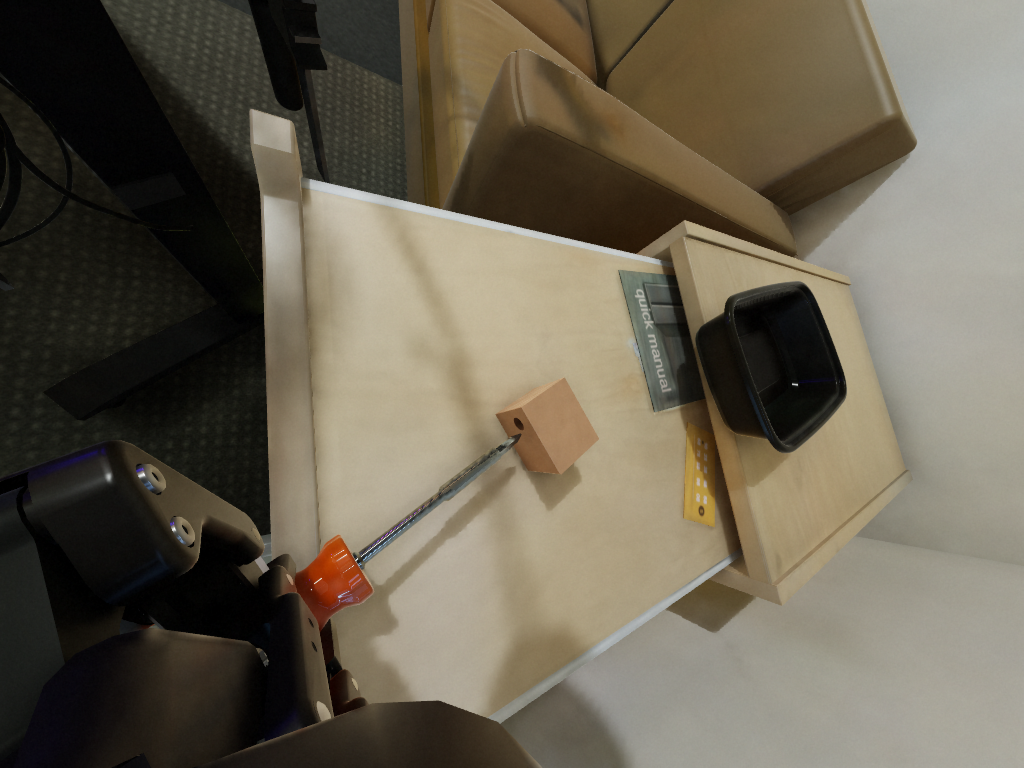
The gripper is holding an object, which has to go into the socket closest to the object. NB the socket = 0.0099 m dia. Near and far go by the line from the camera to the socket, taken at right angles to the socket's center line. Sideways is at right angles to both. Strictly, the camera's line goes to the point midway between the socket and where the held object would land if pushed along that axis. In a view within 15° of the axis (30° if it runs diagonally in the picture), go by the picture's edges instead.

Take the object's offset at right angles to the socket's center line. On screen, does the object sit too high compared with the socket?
No
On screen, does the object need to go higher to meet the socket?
Yes
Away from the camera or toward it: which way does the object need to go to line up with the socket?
away
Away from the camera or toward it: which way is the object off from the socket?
toward
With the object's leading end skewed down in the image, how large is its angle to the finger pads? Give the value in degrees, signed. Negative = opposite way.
-1
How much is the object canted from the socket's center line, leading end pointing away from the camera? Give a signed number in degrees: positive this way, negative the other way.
6
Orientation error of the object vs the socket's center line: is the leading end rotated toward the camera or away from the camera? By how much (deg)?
Away, 6°
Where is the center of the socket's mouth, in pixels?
[518, 424]
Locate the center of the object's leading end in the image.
[520, 434]
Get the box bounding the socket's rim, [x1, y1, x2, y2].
[513, 417, 523, 430]
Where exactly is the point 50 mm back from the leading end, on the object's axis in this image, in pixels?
[459, 482]
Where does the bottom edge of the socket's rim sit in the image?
[523, 430]
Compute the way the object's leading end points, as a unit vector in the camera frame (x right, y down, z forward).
[0.69, -0.43, 0.58]
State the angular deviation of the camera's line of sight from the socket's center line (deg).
64°
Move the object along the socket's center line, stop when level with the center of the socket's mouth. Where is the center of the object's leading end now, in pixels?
[525, 430]
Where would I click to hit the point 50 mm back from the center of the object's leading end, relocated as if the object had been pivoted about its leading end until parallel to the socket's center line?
[456, 482]
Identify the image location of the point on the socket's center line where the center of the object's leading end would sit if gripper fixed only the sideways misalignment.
[513, 427]
